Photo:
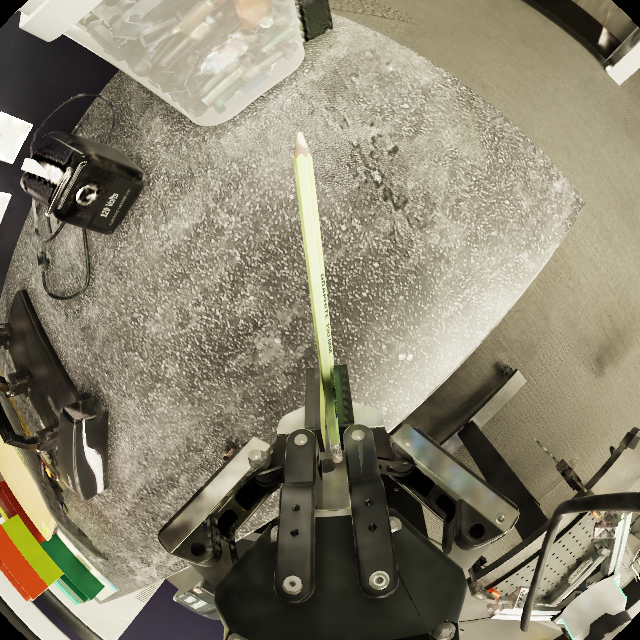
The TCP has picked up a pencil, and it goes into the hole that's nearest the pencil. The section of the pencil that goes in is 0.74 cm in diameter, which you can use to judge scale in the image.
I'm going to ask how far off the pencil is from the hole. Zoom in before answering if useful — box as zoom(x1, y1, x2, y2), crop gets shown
zoom(280, 400, 380, 500)
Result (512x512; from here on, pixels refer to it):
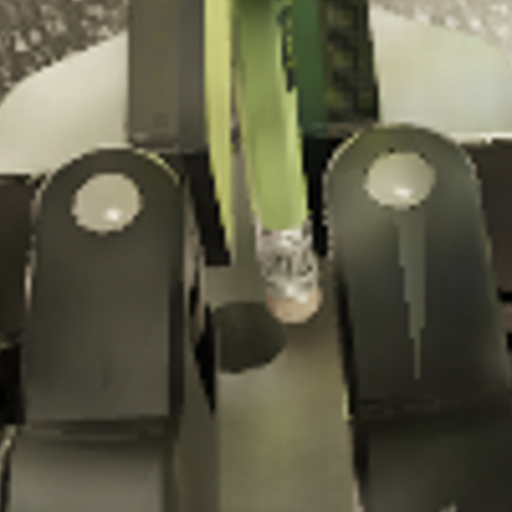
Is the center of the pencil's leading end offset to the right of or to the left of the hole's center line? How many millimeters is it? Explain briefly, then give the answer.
Leading end at [293, 303], hole at [241, 336]
Gap along the axis ≈ 3.1 mm
Pushed straight in, it lands at [296, 316]
Its miss has a component of 58.6 px to the right
Scale that way ≈ 7.65 px/mm
Offset = 58.6 / 7.65 = 7.7 mm
Final answer: 7.7 mm right
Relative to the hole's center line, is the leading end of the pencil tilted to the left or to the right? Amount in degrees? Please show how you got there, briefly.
Leading end at [293, 303]
30 mm back along its center line: [276, 150]
If it were straight, that would be at [260, 154]
The difference has a component of 15.8 px to the right
At about 8.56 px/mm, that's 15.8 / 8.56 = 1.8 mm
Its back end leans asin(1.8 / 30) = 3° that way, so its leading end points to the left
Final answer: 3° left
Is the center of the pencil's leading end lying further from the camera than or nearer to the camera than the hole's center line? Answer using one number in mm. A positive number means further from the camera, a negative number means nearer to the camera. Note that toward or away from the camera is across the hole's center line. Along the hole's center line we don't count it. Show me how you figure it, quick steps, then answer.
Leading end at [293, 303], hole at [241, 336]
Gap along the axis ≈ 3.1 mm
Pushed straight in, it lands at [296, 316]
Its miss has a component of 6.4 px further from the camera
Scale that way ≈ 5.9 px/mm
Offset = 6.4 / 5.9 = 1.1 mm
Final answer: 1.1
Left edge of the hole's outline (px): [195, 346]
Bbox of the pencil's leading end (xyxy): [267, 283, 319, 323]
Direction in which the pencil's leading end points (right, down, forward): [0.10, 0.90, 0.43]
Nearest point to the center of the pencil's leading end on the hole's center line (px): [237, 323]
